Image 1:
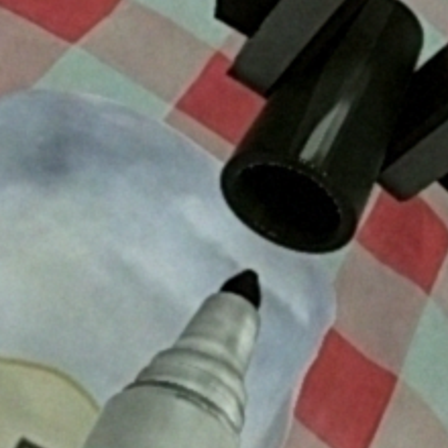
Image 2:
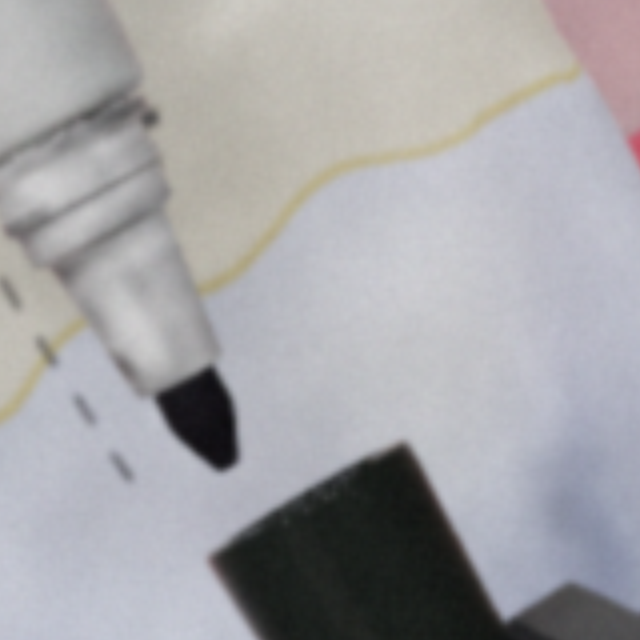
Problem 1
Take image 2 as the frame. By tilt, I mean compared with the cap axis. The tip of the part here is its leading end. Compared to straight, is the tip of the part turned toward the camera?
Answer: No

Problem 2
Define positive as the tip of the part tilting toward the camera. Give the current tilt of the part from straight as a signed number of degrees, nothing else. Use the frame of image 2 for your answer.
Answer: -10

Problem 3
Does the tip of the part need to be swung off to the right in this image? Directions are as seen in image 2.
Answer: Yes.

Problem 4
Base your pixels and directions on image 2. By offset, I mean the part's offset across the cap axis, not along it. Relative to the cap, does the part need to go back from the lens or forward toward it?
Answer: Forward toward the lens, 9.2 mm.

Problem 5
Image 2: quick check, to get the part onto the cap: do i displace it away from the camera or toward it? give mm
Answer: toward the camera, 9.2 mm

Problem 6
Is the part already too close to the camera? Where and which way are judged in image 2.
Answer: No

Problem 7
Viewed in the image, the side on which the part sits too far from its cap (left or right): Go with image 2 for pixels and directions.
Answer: Left

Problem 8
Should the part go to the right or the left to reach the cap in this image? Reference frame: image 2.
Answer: The right

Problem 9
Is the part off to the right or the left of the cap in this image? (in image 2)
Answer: The left
